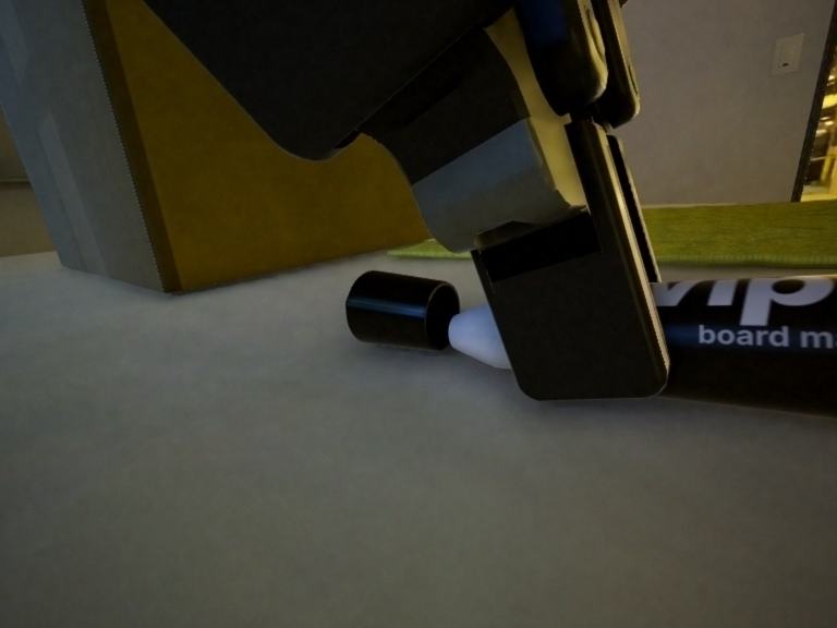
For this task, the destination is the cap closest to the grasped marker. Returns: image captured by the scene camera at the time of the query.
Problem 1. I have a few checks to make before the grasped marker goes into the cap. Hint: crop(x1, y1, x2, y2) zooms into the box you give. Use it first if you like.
crop(360, 270, 530, 440)
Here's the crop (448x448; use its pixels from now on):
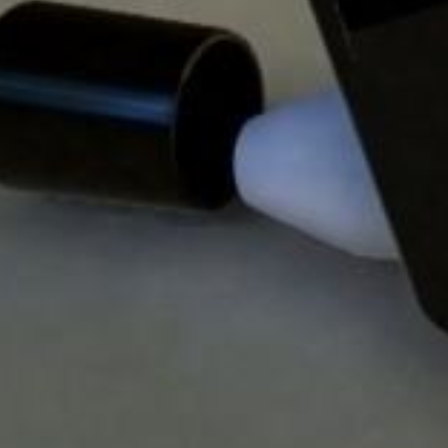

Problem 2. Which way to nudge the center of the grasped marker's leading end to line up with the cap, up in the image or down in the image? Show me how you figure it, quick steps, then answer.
Leading end at (259, 161), cap at (221, 122)
Gap along the axis ≈ 3.7 mm
Pushed straight in, it lands at (222, 155)
Its miss has a component of 33.4 px down in the image
Scale that way ≈ 11.23 px/mm
Offset = 33.4 / 11.23 = 3.0 mm
=> Up

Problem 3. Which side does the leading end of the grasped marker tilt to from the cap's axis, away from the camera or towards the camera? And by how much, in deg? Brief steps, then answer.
Leading end at (259, 161)
10 mm back along its center line: (365, 165)
If it were straight, that would be at (367, 179)
The difference has a component of 3.0 px towards the camera
At about 4.67 px/mm, that's 3.0 / 4.67 = 0.6 mm
Its rear end leans asin(0.6 / 10) = 3° that way, so its leading end points away from the camera
=> Away, 3°

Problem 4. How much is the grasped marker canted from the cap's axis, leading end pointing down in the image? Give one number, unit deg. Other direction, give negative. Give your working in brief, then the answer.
Leading end at (259, 161)
10 mm back along its center line: (365, 165)
If it were straight, that would be at (367, 179)
The difference has a component of 13.0 px up in the image
At about 12.37 px/mm, that's 13.0 / 12.37 = 1.1 mm
Its rear end leans asin(1.1 / 10) = 6° that way, so its leading end points down in the image
=> 6

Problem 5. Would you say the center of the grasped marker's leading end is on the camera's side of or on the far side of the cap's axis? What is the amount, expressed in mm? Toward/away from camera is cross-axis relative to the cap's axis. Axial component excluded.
Far side, 1.1 mm

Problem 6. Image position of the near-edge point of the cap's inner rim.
(176, 113)

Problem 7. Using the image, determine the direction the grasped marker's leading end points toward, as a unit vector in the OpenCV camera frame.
[-0.79, 0.00, 0.62]

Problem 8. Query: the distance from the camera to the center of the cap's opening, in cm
8.2 cm

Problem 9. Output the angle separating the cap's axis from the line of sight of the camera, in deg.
59°
